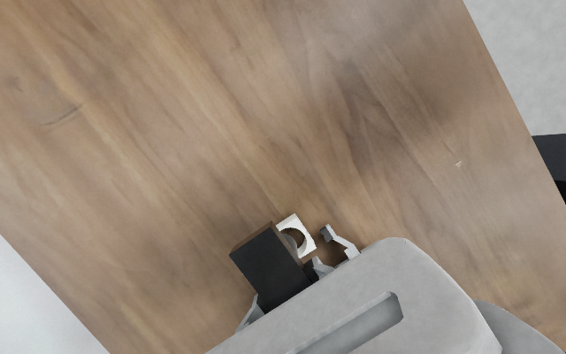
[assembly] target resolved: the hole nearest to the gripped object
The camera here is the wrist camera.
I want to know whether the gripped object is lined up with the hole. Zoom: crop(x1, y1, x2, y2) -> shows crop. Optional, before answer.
crop(240, 210, 350, 320)
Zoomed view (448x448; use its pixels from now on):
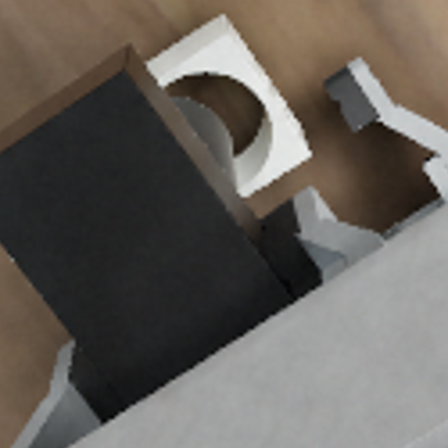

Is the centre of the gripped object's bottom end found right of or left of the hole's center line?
left

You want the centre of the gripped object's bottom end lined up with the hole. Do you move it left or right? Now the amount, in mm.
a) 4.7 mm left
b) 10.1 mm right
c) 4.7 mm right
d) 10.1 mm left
b

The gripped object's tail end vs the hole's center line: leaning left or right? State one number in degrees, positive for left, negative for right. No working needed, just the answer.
1

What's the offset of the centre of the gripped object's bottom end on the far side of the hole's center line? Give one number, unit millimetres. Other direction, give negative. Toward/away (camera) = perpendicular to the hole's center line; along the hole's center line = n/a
3.1

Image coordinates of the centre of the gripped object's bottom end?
(173, 152)

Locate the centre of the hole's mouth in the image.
(205, 136)

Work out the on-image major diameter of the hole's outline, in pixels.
133 px

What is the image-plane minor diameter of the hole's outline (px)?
125 px

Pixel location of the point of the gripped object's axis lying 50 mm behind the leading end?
(171, 253)

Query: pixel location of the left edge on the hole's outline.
(139, 139)

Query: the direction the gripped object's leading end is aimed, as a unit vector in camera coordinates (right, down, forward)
[0.01, -0.11, 0.99]

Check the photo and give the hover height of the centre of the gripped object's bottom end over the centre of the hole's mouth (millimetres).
3.3 mm

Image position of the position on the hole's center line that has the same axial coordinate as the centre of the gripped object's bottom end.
(206, 141)

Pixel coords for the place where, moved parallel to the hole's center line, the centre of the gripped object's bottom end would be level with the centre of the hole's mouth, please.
(173, 147)

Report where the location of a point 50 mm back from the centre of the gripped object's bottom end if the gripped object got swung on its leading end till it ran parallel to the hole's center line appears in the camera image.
(174, 256)
